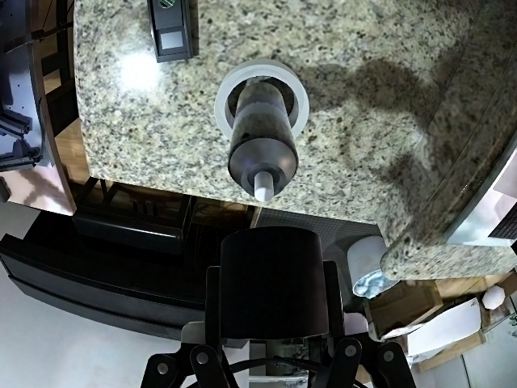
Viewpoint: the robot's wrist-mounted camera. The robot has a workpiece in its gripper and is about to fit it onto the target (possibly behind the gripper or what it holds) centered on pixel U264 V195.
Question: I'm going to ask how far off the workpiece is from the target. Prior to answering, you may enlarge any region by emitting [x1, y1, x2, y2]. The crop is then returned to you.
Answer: [200, 160, 410, 370]
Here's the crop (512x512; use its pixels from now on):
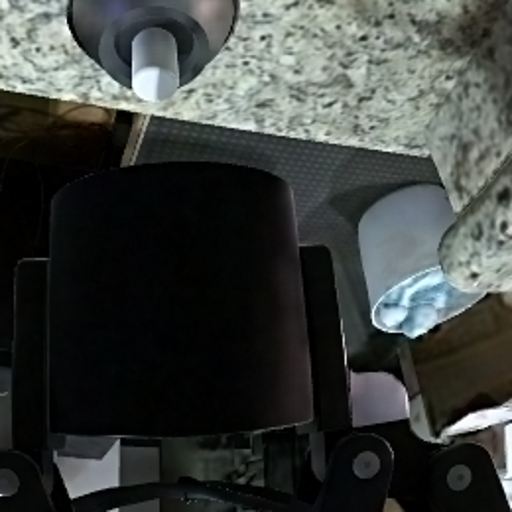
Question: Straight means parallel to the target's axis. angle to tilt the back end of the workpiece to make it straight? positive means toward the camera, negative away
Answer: +19°
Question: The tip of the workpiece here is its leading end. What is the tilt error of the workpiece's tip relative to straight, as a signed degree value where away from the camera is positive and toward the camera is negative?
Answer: -19°
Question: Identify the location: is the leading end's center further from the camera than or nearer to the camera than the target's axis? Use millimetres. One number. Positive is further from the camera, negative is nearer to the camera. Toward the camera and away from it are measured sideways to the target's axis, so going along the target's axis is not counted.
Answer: 2.0
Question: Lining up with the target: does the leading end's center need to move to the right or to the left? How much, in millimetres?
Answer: 2.6 mm left
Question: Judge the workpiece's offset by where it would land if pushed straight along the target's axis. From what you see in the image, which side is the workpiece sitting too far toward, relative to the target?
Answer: The right
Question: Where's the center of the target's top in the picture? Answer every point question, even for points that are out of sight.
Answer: [155, 86]
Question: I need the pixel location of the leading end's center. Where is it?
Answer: [172, 206]
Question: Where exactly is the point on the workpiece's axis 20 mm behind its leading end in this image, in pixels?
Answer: [175, 298]
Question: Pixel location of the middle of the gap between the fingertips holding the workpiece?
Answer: [173, 255]
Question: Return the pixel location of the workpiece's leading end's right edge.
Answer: [290, 199]
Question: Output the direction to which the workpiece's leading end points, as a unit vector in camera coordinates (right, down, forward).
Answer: [-0.02, -0.87, 0.49]
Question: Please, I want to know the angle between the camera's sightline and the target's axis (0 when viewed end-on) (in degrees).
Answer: 42
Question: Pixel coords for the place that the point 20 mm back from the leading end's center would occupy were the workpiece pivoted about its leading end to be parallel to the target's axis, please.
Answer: [175, 287]
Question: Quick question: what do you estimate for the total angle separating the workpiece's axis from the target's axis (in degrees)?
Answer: 19
